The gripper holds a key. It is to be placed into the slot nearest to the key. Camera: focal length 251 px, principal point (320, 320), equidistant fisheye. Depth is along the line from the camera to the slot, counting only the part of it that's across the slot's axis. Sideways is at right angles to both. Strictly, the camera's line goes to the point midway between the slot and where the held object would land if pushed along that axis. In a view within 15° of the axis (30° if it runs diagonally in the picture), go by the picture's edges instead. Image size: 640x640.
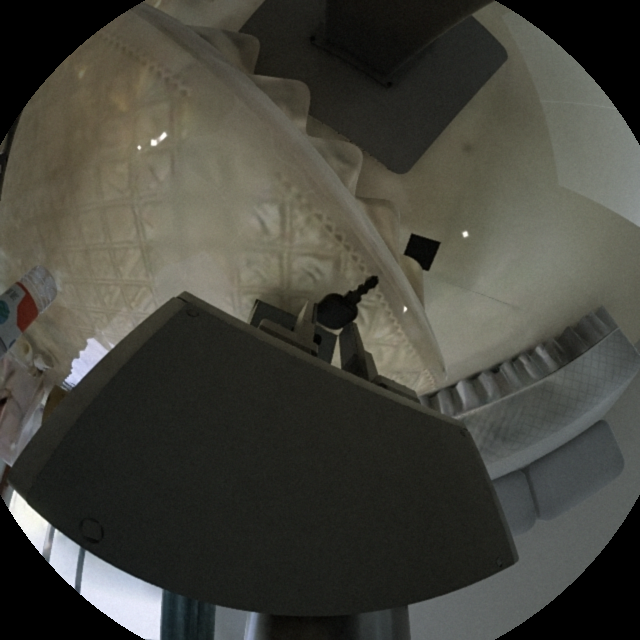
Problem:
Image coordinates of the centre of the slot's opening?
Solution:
(306, 335)
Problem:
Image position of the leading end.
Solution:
(322, 321)
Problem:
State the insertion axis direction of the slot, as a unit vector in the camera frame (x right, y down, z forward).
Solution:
[-0.44, 0.28, 0.85]
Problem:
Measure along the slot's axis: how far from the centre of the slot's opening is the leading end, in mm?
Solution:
19.8 mm
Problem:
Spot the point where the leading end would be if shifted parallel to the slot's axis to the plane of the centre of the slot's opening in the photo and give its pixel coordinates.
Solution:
(311, 328)
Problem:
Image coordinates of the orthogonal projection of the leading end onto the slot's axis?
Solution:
(317, 329)
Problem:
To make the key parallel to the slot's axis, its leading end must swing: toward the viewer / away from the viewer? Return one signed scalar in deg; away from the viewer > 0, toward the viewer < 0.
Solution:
3.8
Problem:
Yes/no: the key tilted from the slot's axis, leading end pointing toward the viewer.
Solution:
Yes
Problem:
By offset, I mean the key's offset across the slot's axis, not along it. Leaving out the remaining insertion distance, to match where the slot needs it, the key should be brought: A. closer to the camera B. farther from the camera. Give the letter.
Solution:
A
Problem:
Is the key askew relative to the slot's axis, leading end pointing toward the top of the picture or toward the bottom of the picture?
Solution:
Down
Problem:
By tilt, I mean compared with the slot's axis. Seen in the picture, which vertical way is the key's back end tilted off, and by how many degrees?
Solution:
Up, 4.2°
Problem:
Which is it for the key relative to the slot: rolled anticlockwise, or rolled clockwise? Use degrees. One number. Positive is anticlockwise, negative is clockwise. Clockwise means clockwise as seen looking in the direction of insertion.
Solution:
-7.0
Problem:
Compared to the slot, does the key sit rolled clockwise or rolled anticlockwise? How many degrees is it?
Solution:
7.0 degrees clockwise
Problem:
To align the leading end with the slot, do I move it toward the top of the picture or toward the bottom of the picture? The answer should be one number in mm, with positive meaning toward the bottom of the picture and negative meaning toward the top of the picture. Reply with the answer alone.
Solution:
2.7
